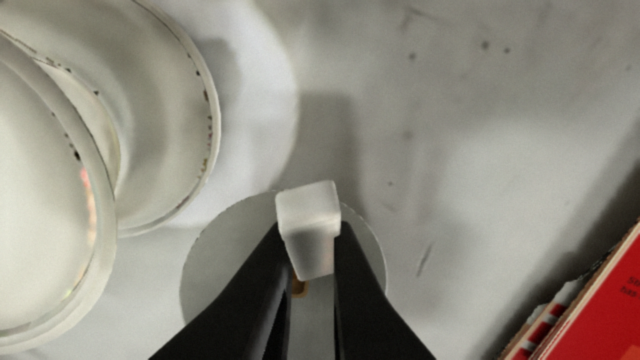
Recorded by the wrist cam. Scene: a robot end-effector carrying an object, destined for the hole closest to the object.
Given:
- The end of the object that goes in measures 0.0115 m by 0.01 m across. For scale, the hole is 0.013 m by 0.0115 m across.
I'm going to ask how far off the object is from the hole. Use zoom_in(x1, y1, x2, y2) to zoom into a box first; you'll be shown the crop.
zoom_in(200, 150, 410, 360)
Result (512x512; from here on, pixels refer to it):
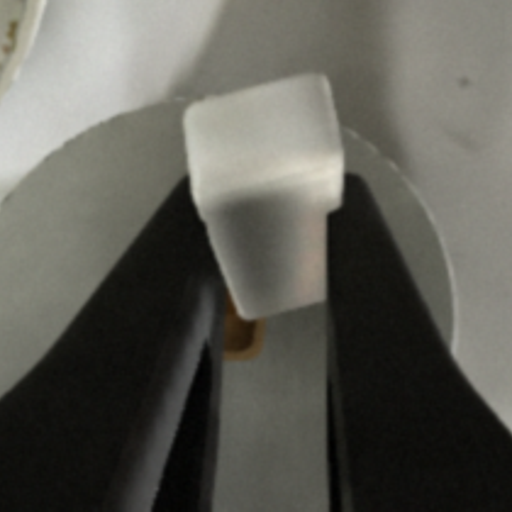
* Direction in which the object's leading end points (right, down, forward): [0.06, 0.57, 0.82]
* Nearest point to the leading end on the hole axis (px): [178, 225]

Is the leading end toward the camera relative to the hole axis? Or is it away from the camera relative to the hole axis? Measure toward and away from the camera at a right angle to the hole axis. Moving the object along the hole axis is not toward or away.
Toward

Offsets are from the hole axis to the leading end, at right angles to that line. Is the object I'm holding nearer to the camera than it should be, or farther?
It's nearer than it should be.
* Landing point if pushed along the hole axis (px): [289, 348]
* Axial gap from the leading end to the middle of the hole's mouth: 0.0203 m
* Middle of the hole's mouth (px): [202, 304]
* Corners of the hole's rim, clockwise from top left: [152, 258], [260, 261], [254, 353], [140, 350]
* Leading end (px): [278, 273]

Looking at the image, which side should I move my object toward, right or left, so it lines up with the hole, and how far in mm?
Left, 8.7 mm

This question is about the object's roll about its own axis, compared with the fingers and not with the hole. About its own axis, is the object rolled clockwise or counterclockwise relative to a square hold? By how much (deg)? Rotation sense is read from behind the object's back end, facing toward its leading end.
Counterclockwise, 11°

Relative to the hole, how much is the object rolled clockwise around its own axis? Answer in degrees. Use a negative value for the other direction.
-13

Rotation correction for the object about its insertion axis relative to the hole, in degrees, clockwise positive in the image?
+13
